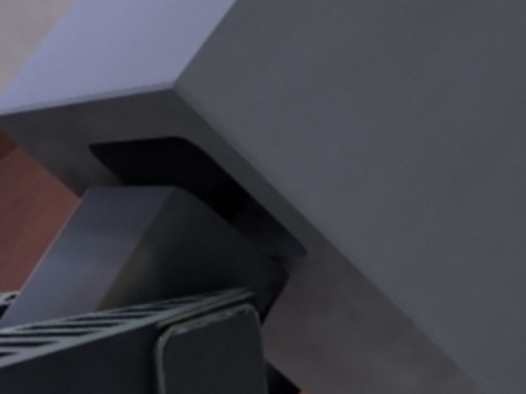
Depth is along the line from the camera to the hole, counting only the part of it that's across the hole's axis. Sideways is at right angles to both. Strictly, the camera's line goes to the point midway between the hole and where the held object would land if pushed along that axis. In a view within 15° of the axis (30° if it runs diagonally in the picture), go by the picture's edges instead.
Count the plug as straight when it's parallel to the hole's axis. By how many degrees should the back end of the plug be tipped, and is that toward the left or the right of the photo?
4°, toward the left.

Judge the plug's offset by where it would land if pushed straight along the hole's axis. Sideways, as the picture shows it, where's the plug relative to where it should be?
Too far right

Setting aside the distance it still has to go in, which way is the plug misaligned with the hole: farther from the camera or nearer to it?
Farther
